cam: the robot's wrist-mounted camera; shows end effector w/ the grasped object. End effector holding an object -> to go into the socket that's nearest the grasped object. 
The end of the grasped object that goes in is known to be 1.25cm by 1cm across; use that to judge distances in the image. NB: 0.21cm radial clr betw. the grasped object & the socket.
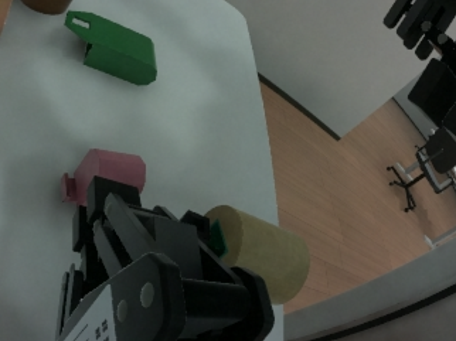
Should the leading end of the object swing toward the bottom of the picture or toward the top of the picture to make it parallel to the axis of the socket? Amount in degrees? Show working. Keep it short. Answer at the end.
Leading end at [204, 235]
10 mm back along its center line: [184, 227]
If it were straight, that would be at [185, 228]
The difference has a component of 0.8 px toward the top of the picture
At about 2.4 px/mm, that's 0.8 / 2.4 = 0.3 mm
Its tail end leans asin(0.3 / 10) = 2° that way, so its leading end points toward the bottom of the picture
=> up, 2°
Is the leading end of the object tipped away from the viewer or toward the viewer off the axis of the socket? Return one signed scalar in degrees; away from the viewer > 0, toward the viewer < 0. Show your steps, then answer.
Leading end at [204, 235]
10 mm back along its center line: [184, 227]
If it were straight, that would be at [185, 228]
The difference has a component of 1.6 px away from the viewer
At about 1.19 px/mm, that's 1.6 / 1.19 = 1.3 mm
Its tail end leans asin(1.3 / 10) = 7° that way, so its leading end points toward the viewer
=> -7
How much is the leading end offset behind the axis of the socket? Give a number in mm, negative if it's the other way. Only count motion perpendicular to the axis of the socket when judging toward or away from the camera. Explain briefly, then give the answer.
Leading end at [204, 235], socket at [211, 246]
Gap along the axis ≈ 2.2 mm
Pushed straight in, it lands at [208, 237]
Its miss has a component of 5.9 px away from the viewer
Scale that way ≈ 1.32 px/mm
Offset = 5.9 / 1.32 = 4.5 mm
=> 4.5
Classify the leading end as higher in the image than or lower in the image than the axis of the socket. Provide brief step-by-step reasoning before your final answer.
Leading end at [204, 235], socket at [211, 246]
Gap along the axis ≈ 2.2 mm
Pushed straight in, it lands at [208, 237]
Its miss has a component of 7.5 px toward the top of the picture
Scale that way ≈ 2.35 px/mm
Offset = 7.5 / 2.35 = 3.2 mm
=> higher
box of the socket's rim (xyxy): [197, 221, 226, 271]
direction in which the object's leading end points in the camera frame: [0.89, 0.41, 0.20]
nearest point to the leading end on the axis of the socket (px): [207, 244]
